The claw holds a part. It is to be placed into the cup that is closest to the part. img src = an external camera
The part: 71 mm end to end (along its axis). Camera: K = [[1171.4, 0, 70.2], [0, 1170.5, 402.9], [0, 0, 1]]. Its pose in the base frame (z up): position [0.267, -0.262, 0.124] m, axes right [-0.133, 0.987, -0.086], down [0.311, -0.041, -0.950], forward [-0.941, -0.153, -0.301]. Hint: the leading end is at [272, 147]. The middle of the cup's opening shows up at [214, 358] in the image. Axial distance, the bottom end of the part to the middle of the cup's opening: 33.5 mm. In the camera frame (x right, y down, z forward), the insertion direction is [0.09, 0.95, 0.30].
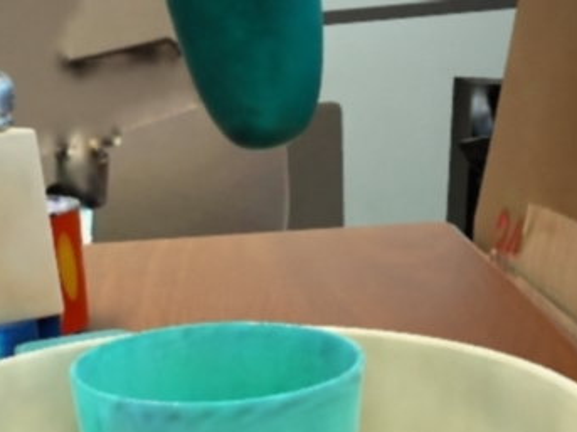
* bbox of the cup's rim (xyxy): [76, 323, 357, 401]
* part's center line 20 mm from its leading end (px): [248, 20]
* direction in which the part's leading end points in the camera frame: [0.25, 0.91, 0.33]
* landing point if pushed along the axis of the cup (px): [279, 347]

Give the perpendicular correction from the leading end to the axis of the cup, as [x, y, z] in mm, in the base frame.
[5.2, -11.0, 0.0]

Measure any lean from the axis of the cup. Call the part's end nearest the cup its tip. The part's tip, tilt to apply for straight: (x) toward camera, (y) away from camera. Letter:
x

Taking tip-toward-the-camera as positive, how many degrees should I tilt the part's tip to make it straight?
4 degrees

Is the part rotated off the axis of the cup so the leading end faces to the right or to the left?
right

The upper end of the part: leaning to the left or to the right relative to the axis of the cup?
left

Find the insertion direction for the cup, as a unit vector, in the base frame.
[0.00, 0.00, -1.00]

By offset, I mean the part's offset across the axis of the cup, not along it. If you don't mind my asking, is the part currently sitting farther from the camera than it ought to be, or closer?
farther

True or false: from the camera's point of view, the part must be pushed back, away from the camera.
False
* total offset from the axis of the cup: 12.1 mm
